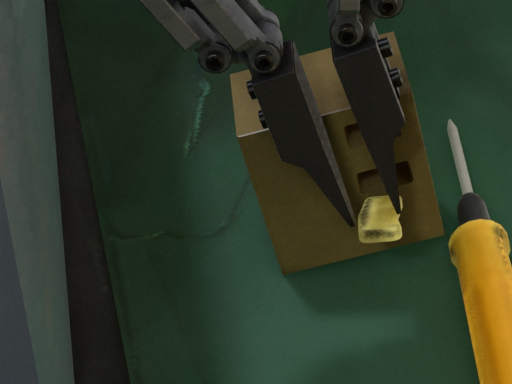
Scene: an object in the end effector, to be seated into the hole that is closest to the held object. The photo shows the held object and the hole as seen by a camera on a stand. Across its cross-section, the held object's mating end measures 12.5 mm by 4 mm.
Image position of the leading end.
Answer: (383, 201)
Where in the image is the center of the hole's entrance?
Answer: (385, 177)
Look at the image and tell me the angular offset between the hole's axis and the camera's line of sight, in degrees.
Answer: 37°
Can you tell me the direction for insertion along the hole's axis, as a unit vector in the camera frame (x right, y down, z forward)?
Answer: [-0.07, -0.59, 0.80]
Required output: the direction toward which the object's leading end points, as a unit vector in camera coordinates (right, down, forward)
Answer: [0.15, -0.28, 0.95]
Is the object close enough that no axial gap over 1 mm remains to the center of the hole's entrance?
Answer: no
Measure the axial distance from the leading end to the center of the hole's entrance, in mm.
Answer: 10 mm
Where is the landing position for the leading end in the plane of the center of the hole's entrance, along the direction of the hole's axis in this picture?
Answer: (378, 181)
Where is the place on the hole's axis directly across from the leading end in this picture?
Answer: (390, 197)
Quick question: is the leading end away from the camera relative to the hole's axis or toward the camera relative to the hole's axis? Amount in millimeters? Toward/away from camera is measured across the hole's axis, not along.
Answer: away, 1 mm
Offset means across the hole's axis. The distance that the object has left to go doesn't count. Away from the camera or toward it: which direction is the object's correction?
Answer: Toward the camera.
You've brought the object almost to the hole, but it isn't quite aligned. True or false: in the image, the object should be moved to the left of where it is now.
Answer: False
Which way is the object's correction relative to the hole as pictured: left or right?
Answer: Right
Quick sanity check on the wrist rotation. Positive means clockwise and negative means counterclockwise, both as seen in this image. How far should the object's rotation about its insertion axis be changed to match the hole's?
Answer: -6°
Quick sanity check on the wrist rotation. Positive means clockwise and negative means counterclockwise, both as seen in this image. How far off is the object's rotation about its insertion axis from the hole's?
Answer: 6°
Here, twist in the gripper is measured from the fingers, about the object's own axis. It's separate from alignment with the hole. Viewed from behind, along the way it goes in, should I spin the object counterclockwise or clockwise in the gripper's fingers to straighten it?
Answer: counterclockwise
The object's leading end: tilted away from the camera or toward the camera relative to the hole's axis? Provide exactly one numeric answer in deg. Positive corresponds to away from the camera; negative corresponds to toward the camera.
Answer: 22
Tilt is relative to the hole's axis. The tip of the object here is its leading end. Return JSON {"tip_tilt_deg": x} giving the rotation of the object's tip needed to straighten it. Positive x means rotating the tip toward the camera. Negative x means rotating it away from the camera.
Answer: {"tip_tilt_deg": 22}
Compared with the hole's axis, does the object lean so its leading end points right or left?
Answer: right
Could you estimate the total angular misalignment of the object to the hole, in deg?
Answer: 24°
